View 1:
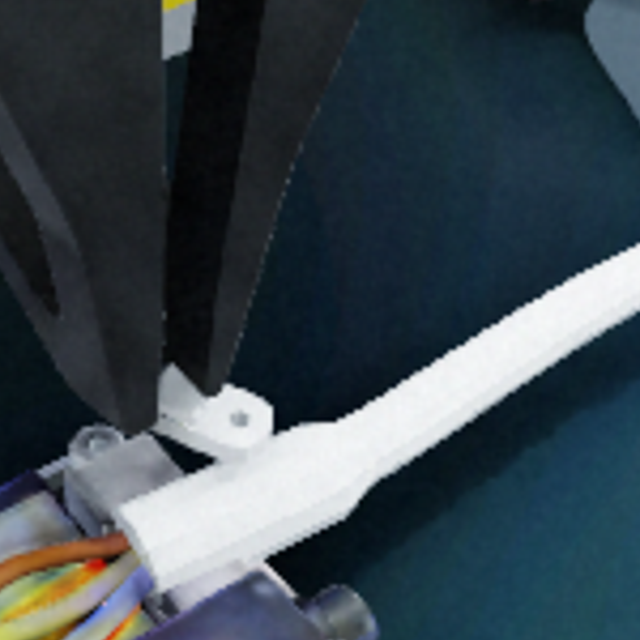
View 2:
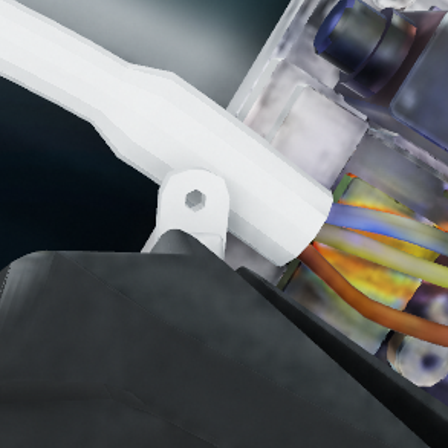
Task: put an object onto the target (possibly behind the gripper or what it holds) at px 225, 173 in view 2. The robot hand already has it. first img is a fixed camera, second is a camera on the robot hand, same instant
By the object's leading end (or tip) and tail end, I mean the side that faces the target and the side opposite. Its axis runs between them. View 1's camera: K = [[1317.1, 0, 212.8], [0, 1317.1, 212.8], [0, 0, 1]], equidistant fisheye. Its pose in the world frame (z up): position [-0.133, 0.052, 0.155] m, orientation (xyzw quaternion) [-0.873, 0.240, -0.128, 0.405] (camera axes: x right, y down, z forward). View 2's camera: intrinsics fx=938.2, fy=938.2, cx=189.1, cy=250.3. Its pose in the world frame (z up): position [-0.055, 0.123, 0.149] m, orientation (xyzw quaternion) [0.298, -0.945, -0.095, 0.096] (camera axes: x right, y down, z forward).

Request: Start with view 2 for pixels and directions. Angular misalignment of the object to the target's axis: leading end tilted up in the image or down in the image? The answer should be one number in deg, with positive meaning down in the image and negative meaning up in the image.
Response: 1

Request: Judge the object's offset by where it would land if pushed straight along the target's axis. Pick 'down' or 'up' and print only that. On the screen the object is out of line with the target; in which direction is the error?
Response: down

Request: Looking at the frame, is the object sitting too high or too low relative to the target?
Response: Too low

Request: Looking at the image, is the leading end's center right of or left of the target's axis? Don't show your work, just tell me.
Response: Left
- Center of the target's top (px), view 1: [243, 478]
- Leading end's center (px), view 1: [183, 412]
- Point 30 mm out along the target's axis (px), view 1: [257, 277]
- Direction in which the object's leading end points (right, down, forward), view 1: [-0.04, 0.75, 0.66]
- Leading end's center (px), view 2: [186, 255]
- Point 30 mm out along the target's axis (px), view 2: [281, 227]
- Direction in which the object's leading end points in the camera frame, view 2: [-0.15, -0.22, 0.97]
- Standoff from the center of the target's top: 1.6 mm
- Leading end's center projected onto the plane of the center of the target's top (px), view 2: [184, 251]
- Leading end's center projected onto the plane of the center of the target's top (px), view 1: [182, 422]

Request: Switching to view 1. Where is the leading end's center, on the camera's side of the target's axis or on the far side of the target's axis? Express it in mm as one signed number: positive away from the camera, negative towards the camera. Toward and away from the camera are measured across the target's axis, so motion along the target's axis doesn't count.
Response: 7.8

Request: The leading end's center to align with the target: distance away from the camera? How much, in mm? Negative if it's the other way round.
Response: -7.8
